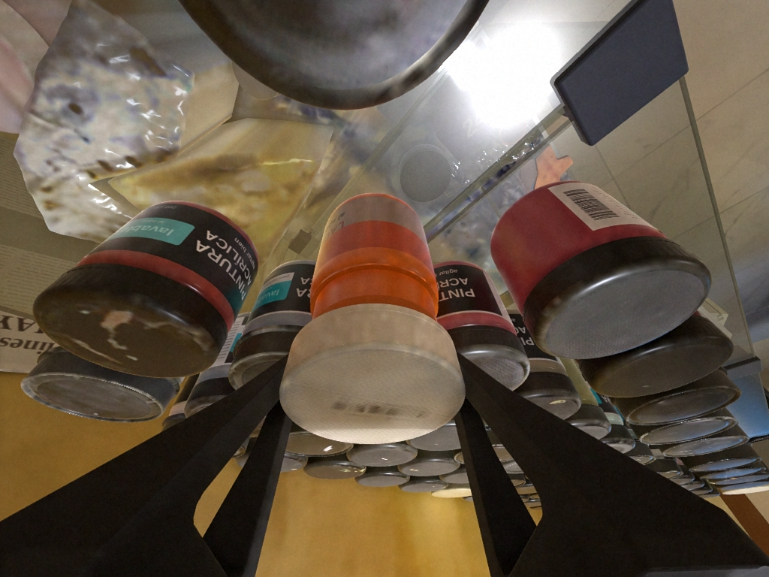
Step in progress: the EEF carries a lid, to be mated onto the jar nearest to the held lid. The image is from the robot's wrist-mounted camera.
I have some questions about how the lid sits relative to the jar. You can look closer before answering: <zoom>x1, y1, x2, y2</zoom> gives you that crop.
<zoom>240, 190, 490, 440</zoom>
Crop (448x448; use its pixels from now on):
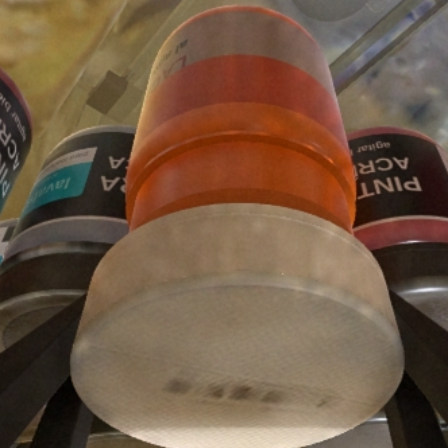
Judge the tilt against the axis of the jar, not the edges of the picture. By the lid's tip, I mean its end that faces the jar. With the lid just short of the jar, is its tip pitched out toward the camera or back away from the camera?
Back away from the camera
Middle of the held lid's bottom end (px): (239, 311)
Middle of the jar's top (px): (242, 267)
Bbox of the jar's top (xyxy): [124, 187, 357, 325]
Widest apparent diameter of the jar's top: 233 px
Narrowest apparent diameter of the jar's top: 137 px
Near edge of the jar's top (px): (242, 186)
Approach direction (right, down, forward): [-0.03, -0.70, 0.72]
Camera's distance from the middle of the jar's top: 11.7 cm
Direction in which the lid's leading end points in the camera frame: [-0.03, -0.62, 0.78]
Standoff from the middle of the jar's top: 12 mm
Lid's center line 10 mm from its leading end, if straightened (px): (239, 355)
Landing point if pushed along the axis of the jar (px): (239, 267)
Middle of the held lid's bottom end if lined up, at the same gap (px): (242, 312)
